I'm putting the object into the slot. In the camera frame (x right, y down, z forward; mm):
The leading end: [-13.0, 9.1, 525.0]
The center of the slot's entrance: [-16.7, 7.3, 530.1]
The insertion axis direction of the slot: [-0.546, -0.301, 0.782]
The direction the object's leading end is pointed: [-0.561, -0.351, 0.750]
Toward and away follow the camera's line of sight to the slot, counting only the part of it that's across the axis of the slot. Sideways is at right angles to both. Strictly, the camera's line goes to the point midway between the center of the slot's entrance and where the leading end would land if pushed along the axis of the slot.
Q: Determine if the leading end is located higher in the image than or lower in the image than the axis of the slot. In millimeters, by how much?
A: Higher, 0.2 mm
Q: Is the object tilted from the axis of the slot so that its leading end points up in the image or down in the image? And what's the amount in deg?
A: Up, 2°
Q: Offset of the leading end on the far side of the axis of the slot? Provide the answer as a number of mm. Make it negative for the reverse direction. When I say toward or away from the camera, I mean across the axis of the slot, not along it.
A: +0.1
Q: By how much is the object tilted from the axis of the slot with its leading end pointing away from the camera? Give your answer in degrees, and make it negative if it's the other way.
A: -3
